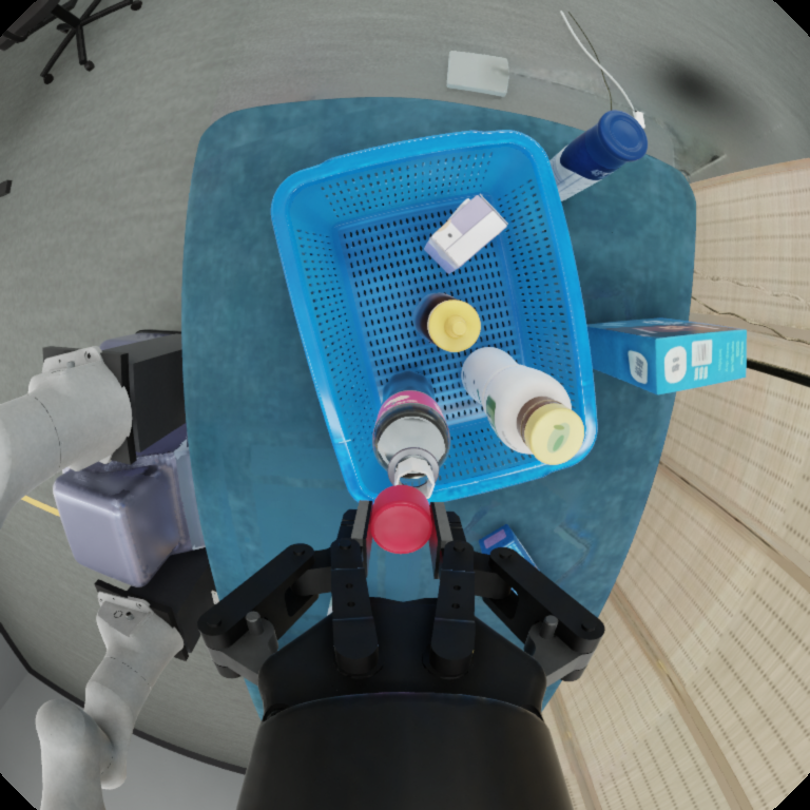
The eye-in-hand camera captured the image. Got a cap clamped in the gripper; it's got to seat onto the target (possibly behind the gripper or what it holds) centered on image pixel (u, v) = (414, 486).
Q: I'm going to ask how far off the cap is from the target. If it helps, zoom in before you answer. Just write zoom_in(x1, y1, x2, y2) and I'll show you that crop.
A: zoom_in(350, 440, 470, 560)
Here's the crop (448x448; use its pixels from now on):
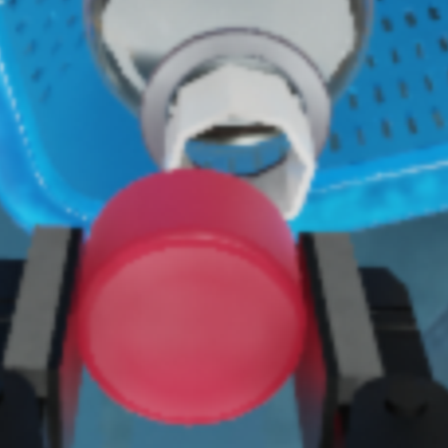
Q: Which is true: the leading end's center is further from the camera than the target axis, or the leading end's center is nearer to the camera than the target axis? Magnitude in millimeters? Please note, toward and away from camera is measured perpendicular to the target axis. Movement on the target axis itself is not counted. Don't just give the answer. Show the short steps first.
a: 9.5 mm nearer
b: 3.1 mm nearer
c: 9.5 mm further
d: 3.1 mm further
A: Leading end at (190, 264), target at (239, 175)
Gap along the axis ≈ 32.4 mm
Pushed straight on, it lands at (190, 160)
Its miss has a component of 17.0 px nearer to the camera
Scale that way ≈ 5.4 px/mm
Offset = 17.0 / 5.4 = 3.1 mm
Final answer: b
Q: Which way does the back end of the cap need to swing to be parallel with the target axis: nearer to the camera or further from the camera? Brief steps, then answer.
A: If it were straight, the cap would be seen about 32° from end-on
It's seen about 28° from end-on
Its back end leans 32 - 28 = 4° nearer to the camera, so its leading end points further from the camera
Final answer: Further
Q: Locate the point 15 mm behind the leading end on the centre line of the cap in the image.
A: (190, 316)
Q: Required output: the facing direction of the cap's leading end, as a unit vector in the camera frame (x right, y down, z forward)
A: [-0.01, -0.20, 0.98]
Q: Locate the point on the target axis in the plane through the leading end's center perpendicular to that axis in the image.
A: (246, 281)
